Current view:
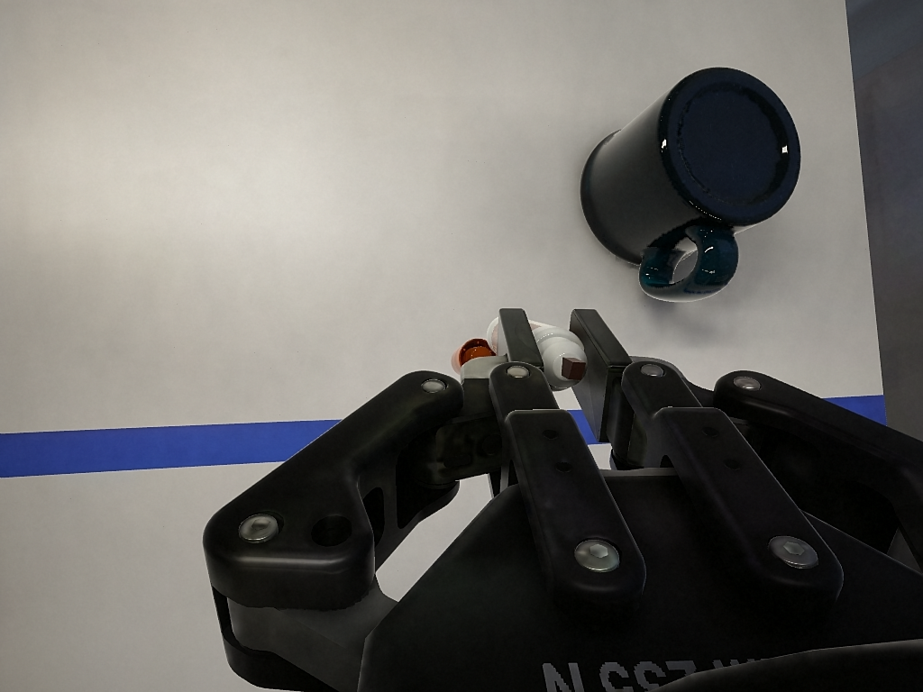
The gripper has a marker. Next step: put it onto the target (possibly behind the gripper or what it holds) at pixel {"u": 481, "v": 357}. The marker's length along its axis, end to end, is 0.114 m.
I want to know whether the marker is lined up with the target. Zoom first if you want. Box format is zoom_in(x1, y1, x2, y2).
zoom_in(460, 280, 560, 380)
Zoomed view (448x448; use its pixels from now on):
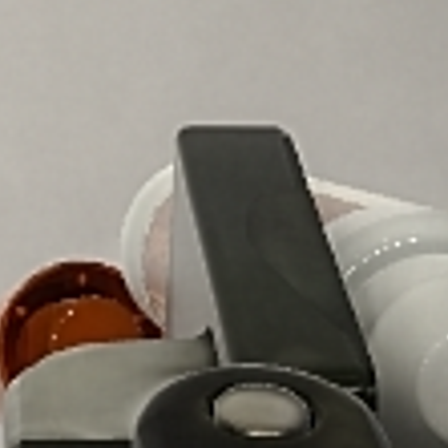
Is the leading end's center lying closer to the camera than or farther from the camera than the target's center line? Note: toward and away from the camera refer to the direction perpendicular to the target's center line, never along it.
farther
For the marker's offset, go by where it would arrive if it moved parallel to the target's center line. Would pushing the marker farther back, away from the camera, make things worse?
Yes
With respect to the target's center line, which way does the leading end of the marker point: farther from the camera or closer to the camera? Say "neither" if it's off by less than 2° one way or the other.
farther
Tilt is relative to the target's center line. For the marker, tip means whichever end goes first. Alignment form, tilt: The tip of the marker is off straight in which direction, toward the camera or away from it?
The tip is off straight by 12° away from the camera.
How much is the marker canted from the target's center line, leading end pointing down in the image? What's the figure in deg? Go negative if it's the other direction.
-7
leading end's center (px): (213, 248)
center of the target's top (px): (97, 345)
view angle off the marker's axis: 9°
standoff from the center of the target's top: 19 mm
